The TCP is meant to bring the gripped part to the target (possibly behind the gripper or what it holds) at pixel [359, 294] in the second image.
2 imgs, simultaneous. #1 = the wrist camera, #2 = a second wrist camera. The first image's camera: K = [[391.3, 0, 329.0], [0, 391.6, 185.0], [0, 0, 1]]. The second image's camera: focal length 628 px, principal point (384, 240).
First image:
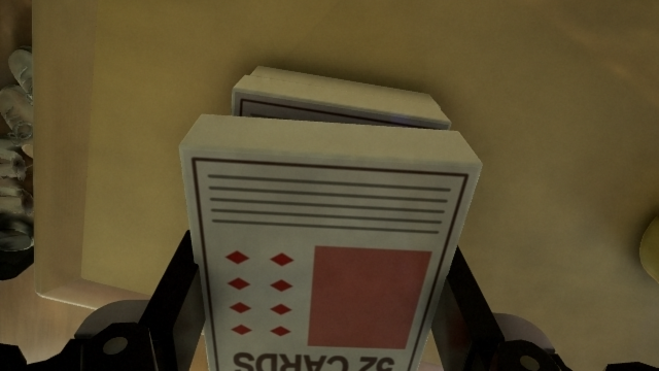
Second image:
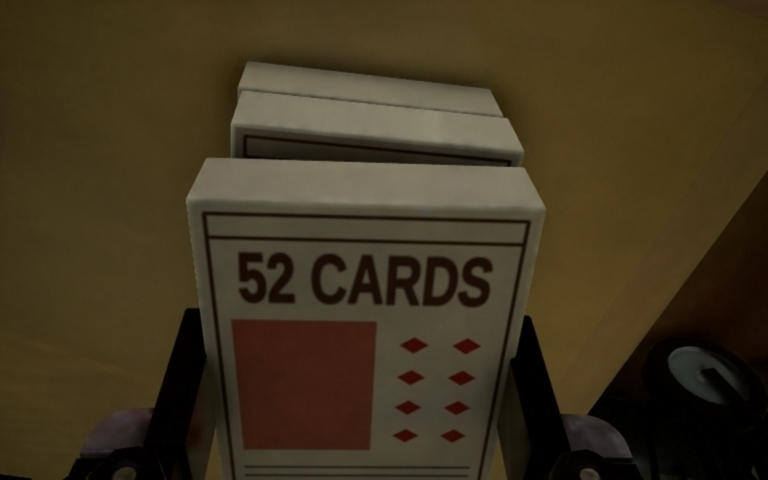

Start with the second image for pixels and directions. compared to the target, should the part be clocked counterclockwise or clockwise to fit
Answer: clockwise

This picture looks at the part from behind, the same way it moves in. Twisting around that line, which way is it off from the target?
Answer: Counterclockwise.

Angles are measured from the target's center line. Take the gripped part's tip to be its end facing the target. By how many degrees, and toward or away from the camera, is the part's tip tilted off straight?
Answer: 4 degrees, away from the camera.

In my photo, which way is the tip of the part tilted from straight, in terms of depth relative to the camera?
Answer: Away from the camera
